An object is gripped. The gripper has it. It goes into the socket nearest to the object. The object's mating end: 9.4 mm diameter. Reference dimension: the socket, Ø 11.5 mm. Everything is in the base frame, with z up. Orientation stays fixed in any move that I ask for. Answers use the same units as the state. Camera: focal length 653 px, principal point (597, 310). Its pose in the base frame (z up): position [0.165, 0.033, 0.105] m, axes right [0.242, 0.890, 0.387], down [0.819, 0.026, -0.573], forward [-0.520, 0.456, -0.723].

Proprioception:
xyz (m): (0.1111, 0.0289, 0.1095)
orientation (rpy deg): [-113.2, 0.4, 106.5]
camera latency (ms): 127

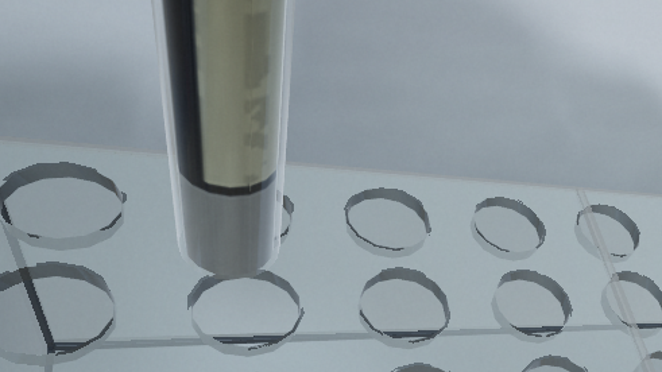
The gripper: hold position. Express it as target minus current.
(0.0000, 0.0000, 0.0000)
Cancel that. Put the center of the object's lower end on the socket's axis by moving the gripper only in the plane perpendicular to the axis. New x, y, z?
(0.1116, 0.0305, 0.1095)
